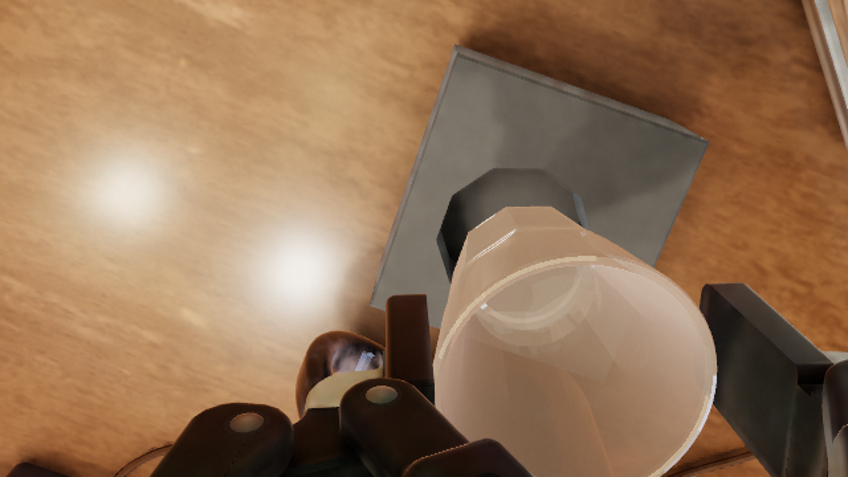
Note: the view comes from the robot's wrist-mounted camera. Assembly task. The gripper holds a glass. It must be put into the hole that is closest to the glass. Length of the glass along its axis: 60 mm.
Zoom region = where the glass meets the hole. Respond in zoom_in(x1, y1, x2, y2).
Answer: zoom_in(340, 80, 730, 470)
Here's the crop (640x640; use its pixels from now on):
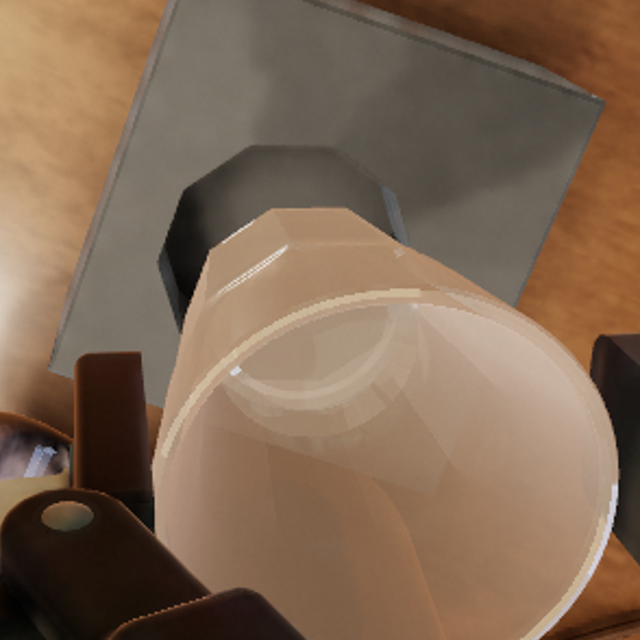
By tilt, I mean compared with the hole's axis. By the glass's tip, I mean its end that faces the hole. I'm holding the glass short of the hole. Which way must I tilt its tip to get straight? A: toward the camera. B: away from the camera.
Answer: B
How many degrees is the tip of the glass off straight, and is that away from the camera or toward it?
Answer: 5°, toward the camera
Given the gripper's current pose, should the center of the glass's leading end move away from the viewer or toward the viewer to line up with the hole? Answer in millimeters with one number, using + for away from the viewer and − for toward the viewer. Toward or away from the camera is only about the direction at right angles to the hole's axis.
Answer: 6.6
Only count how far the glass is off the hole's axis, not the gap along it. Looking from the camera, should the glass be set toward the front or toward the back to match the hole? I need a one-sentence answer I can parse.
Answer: It should be set toward the back.
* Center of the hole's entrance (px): (285,265)
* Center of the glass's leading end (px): (302,311)
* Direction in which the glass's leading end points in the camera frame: [-0.05, -0.34, 0.94]
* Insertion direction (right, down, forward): [0.02, -0.27, 0.96]
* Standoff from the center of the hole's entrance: 47.9 mm
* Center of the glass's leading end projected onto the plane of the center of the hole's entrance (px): (278,232)
